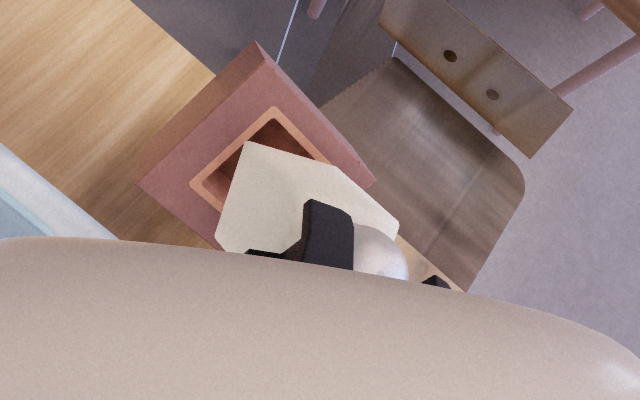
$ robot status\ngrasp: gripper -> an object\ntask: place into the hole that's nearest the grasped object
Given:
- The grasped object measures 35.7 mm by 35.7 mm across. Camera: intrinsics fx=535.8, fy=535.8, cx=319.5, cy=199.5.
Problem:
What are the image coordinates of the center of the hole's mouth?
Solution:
(270, 183)
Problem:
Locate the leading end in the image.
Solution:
(275, 200)
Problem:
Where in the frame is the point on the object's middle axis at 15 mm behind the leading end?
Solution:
(288, 213)
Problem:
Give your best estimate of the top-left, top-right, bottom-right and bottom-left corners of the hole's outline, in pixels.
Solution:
(199, 184), (273, 116), (337, 182), (268, 243)
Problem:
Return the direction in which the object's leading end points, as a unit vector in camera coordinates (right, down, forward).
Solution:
[-0.35, -0.28, 0.89]
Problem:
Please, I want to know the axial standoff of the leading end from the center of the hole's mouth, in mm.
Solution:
14.7
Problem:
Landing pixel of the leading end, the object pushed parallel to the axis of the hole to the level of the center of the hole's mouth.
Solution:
(271, 183)
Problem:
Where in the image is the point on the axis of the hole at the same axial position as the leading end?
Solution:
(275, 200)
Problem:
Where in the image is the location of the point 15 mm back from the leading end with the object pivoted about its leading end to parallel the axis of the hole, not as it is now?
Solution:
(281, 220)
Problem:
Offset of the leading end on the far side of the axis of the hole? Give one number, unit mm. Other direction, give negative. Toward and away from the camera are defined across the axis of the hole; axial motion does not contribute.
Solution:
+0.2
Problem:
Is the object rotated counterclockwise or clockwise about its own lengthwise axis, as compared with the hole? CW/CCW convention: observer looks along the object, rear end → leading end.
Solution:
Counterclockwise
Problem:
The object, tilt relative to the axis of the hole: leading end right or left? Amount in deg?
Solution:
11 deg left
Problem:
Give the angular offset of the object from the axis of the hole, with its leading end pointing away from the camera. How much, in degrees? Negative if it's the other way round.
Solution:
+6
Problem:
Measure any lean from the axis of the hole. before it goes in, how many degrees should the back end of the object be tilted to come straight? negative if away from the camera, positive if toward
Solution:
-6°
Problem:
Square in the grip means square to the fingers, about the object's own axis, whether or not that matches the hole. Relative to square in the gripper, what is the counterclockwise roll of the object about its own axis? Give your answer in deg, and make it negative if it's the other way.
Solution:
+18
